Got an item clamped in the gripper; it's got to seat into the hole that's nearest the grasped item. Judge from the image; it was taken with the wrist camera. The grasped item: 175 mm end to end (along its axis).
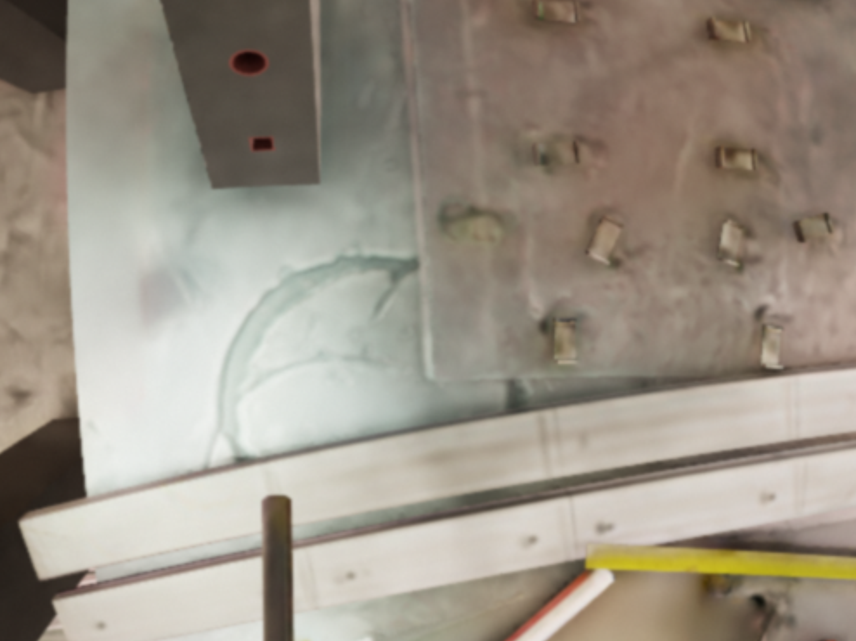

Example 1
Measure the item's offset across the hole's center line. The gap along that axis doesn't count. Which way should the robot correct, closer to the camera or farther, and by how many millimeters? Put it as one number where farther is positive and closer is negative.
-3 mm

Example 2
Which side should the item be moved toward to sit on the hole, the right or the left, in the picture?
left

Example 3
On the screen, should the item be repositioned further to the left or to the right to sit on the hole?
It should be repositioned further to the left.
